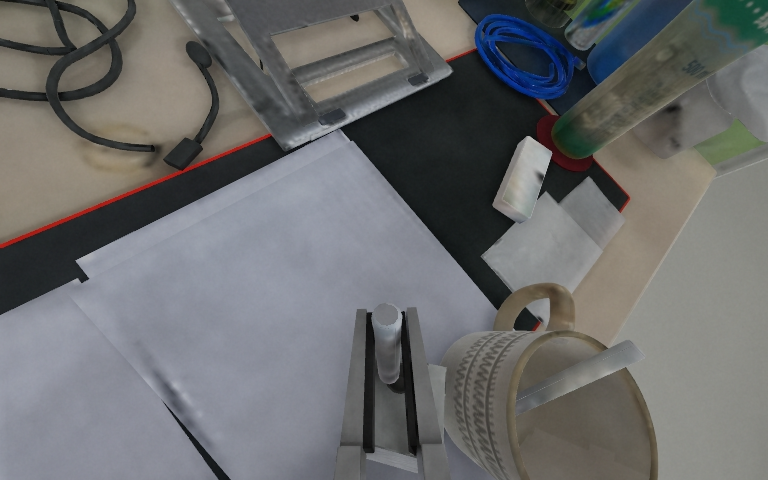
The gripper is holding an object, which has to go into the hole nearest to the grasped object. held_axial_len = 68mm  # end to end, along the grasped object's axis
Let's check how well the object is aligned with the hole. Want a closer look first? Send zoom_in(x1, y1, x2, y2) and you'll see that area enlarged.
zoom_in(330, 310, 430, 410)
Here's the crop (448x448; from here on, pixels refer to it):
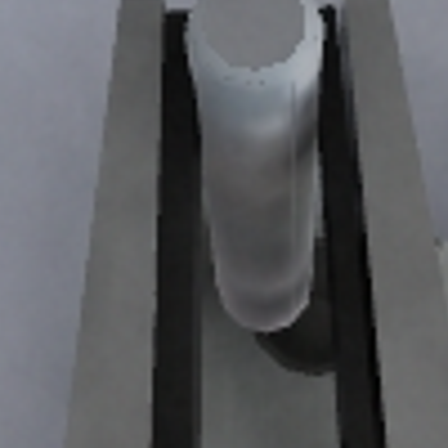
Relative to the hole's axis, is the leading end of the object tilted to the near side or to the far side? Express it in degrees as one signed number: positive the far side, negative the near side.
4.9
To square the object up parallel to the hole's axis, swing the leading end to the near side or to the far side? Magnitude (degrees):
near side, 4.9°
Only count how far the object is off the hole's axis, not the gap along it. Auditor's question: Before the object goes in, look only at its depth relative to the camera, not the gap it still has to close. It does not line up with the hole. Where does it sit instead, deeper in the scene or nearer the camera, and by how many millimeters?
Deeper in the scene, 1.3 mm
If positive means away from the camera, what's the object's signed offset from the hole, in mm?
+1.3 mm
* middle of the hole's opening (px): (312, 302)
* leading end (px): (264, 284)
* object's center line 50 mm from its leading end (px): (257, 110)
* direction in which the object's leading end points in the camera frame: [0.03, 0.70, 0.71]
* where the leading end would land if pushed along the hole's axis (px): (264, 289)
